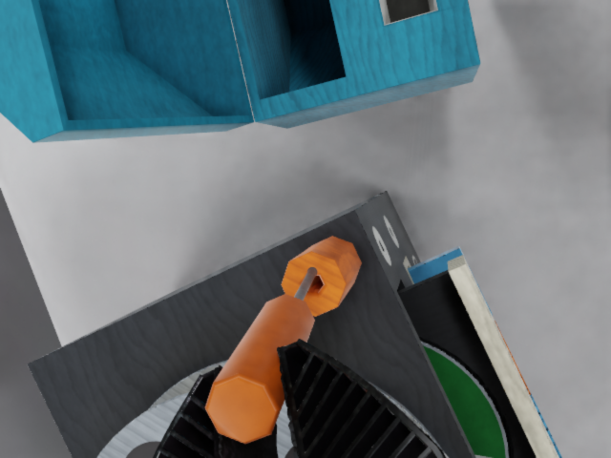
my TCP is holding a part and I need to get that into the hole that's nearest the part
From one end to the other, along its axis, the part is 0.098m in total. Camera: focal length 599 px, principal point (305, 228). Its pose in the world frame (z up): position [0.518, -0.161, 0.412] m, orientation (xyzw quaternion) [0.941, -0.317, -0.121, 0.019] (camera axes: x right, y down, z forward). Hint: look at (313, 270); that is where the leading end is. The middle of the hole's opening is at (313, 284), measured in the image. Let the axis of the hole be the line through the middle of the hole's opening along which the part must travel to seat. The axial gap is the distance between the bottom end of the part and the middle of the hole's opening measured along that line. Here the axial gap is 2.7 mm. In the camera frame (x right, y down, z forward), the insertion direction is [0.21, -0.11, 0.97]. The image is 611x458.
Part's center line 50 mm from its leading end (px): (286, 321)
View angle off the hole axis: 16.6 deg
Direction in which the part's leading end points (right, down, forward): [0.15, -0.21, 0.97]
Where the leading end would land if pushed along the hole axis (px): (314, 269)

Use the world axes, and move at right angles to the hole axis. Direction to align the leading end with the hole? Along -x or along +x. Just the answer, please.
-x

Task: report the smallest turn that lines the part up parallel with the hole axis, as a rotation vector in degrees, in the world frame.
[-7, 1, 0]

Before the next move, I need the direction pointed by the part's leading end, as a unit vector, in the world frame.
[0.01, 0.11, -0.99]

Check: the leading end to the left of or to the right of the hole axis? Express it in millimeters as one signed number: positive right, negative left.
0.5

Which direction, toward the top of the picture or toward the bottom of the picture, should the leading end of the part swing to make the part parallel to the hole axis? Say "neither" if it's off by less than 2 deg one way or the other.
Down

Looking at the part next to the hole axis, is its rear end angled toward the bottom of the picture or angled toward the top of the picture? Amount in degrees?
Down, 5.5 deg

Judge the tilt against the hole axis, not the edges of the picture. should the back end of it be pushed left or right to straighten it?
left

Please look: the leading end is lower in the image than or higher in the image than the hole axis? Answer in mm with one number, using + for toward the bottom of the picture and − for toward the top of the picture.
-5.4

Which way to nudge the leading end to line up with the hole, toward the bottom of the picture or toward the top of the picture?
Down
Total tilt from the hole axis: 6.6 deg
